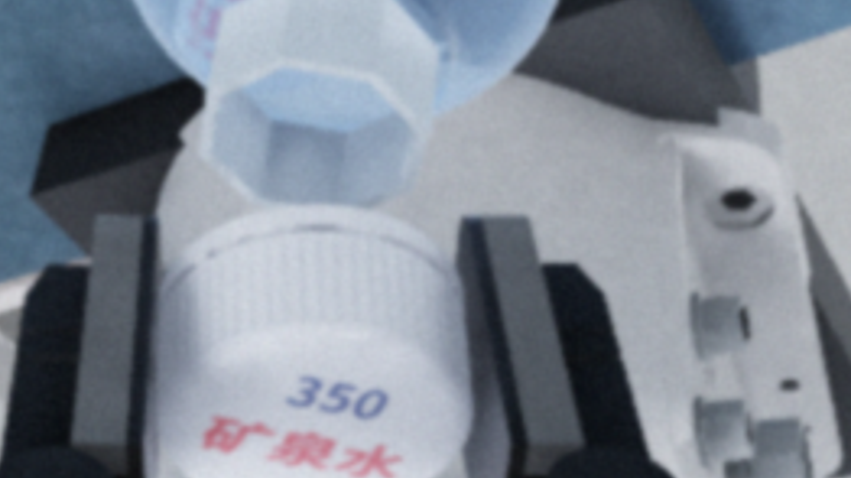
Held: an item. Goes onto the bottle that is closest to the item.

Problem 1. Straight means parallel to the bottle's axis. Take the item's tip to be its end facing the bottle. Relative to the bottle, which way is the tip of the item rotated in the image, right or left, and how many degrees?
Left, 8 degrees
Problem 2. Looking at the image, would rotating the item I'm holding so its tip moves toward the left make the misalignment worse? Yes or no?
Yes
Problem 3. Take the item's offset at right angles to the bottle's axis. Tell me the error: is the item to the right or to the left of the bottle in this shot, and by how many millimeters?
To the right, 2.2 millimeters
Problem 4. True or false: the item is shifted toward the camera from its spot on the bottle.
False
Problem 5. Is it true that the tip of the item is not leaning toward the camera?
Yes
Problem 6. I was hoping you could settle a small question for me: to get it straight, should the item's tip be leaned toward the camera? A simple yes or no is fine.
Yes
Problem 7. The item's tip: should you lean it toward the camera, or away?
toward
